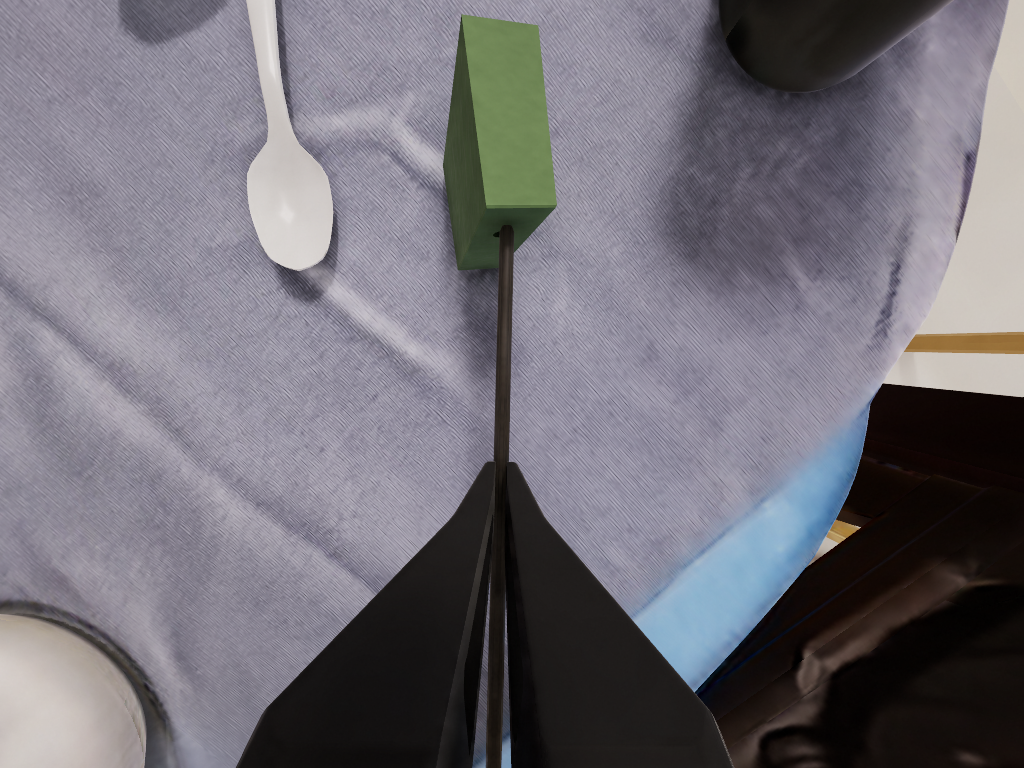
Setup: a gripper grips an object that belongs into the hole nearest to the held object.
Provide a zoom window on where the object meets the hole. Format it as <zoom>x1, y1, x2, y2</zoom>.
<zoom>450, 180, 610, 340</zoom>
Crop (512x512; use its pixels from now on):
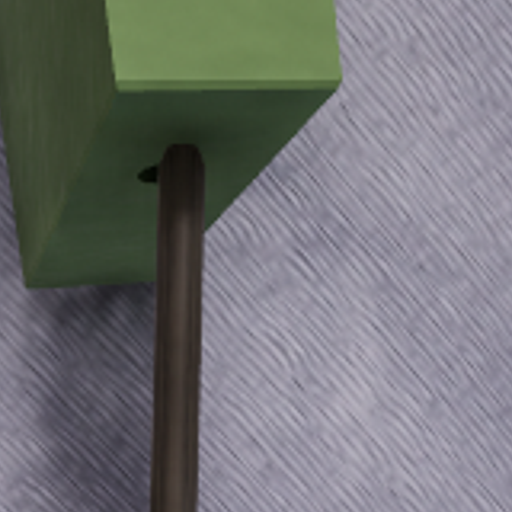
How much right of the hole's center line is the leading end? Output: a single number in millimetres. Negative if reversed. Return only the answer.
1.9
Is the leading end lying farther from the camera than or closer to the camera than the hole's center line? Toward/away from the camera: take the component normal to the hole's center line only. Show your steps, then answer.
Leading end at (182, 149), hole at (166, 173)
Gap along the axis ≈ 0.6 mm
Pushed straight in, it lands at (181, 142)
Its miss has a component of 28.6 px closer to the camera
Scale that way ≈ 3.59 px/mm
Offset = 28.6 / 3.59 = 8.0 mm
So: Closer
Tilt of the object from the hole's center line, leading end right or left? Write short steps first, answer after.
Leading end at (182, 149)
30 mm back along its center line: (174, 473)
If it were straight, that would be at (222, 470)
The difference has a component of 47.7 px left
At about 10.24 px/mm, that's 47.7 / 10.24 = 4.7 mm
Its rear end leans asin(4.7 / 30) = 9° that way, so its leading end points right
So: Right
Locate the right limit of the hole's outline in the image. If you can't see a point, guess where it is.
(195, 169)
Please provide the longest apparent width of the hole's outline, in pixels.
59 px
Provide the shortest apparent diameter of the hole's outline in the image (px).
20 px
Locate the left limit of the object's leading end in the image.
(158, 148)
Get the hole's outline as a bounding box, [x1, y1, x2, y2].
[137, 162, 195, 183]
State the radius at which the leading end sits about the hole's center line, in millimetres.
8.2 mm
